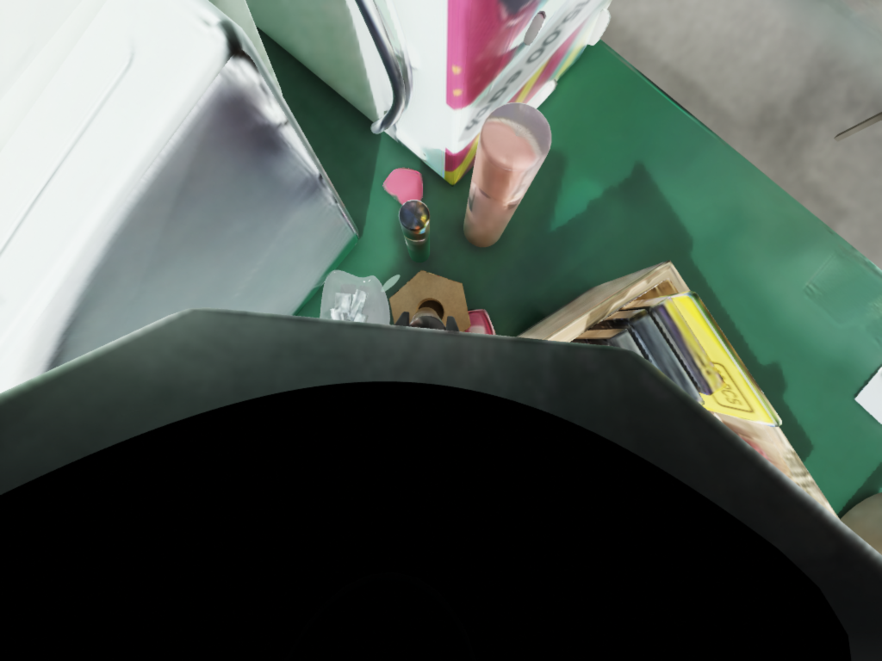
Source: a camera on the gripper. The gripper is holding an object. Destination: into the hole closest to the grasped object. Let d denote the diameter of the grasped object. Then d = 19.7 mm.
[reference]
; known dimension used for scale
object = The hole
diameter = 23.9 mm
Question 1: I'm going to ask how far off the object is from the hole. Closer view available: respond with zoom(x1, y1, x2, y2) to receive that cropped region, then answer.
zoom(370, 260, 470, 360)
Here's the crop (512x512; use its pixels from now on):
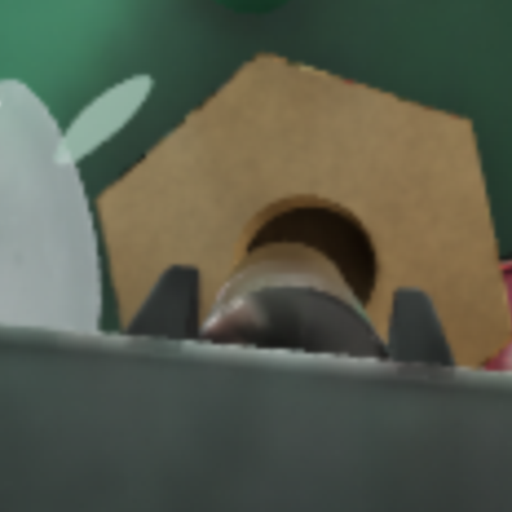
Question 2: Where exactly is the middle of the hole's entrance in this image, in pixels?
[304, 268]
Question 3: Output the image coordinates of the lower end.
[285, 305]
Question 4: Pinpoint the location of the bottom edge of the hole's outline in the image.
[304, 341]
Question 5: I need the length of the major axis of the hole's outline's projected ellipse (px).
147 px
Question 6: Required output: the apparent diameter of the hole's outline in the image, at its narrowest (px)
144 px
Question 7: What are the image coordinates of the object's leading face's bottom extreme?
[285, 369]
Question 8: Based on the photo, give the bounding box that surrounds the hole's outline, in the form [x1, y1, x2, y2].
[231, 195, 376, 340]
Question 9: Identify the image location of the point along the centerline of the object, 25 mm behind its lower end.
[286, 320]
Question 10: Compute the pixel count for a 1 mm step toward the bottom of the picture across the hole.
6.1
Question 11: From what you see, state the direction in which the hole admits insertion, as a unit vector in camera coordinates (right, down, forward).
[0.02, 0.01, 1.00]
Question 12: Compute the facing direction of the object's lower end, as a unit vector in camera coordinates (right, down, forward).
[-0.05, -0.12, 0.99]
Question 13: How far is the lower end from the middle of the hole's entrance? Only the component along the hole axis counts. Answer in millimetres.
Hard to tell from nearly end-on: roughly 3 to 30 mm. A side view would help.
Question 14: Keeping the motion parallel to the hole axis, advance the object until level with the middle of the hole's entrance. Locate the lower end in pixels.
[291, 309]
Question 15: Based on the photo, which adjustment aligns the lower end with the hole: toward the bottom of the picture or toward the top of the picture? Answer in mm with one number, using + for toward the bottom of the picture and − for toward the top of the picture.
-6.8
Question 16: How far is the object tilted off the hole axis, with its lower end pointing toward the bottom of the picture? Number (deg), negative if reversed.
-7.4
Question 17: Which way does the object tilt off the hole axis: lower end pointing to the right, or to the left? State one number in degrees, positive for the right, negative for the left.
-4.4
